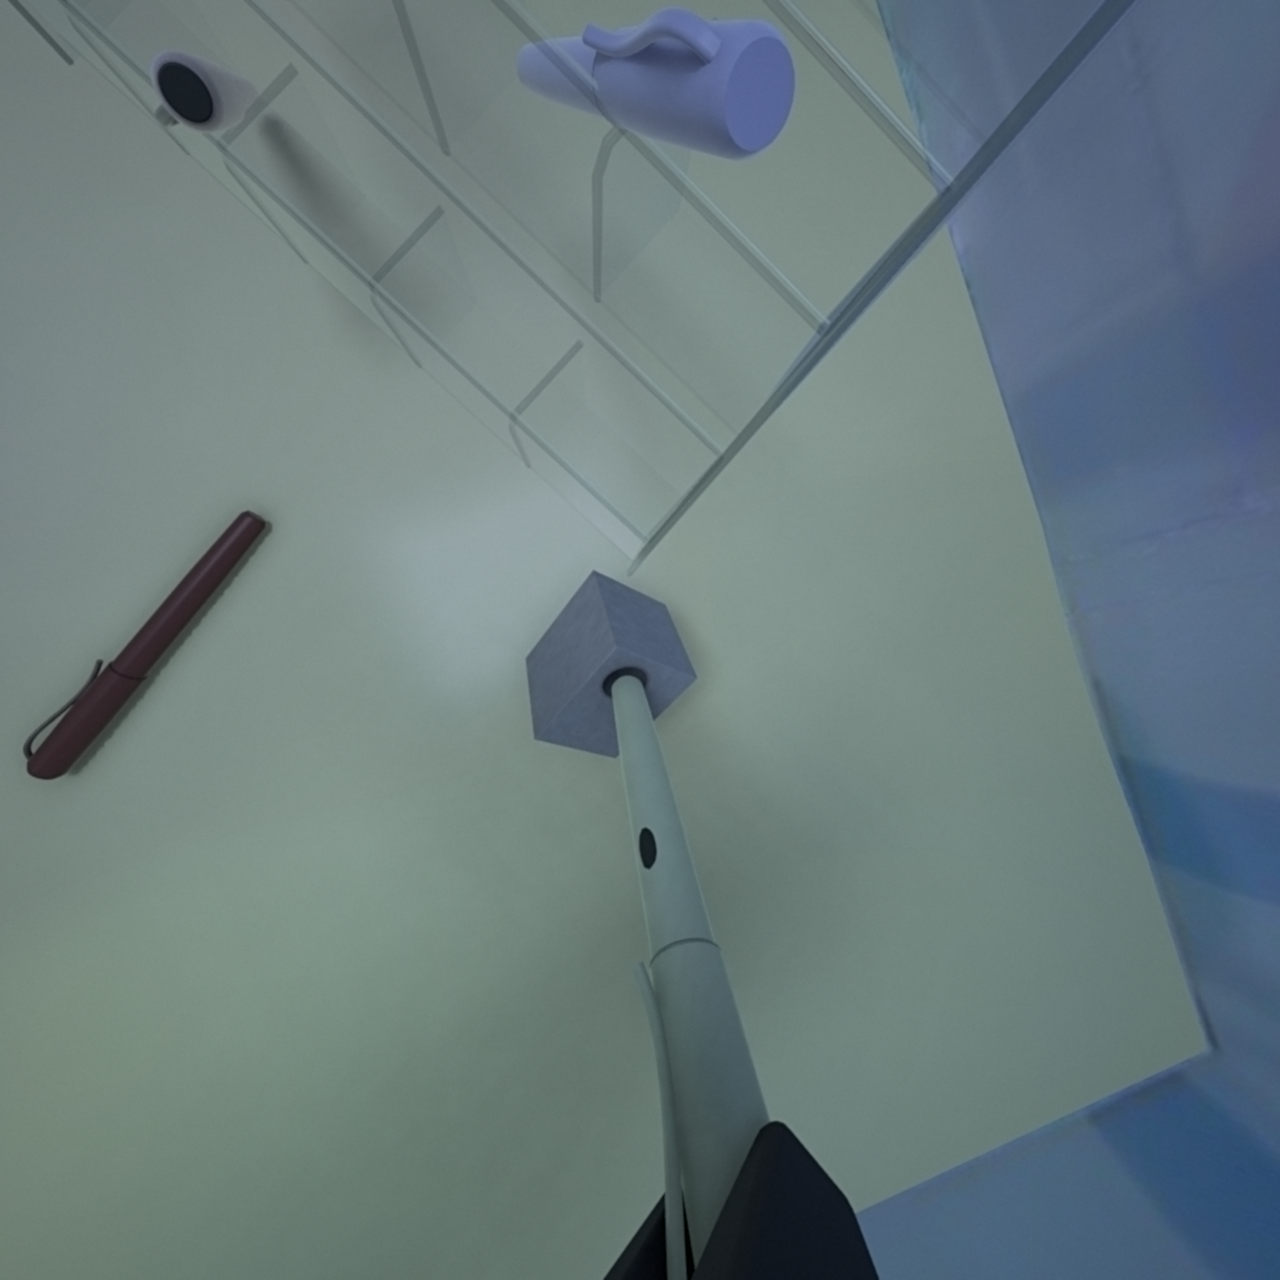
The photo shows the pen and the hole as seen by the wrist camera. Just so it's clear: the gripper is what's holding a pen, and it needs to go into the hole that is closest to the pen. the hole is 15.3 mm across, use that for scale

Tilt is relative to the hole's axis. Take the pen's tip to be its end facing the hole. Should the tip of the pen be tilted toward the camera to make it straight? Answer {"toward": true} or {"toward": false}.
{"toward": true}
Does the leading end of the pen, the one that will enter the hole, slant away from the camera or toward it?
away
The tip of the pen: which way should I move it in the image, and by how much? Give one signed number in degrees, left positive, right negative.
2.7°
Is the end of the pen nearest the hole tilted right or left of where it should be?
right
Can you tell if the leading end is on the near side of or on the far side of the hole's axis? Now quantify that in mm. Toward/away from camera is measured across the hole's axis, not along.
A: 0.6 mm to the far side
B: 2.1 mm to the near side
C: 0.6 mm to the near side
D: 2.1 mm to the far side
B
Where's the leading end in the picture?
(626, 685)
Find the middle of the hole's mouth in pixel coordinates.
(625, 683)
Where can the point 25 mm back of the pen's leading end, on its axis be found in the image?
(637, 737)
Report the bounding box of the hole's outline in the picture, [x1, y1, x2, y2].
[602, 666, 647, 698]
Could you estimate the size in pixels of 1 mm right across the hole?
3.0
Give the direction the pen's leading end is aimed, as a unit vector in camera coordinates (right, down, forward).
[-0.15, -0.51, 0.85]
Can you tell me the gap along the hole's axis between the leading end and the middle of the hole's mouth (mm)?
2.7
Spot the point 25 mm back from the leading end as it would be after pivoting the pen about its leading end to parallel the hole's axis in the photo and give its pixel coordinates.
(645, 748)
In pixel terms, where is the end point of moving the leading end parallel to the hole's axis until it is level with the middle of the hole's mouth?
(624, 679)
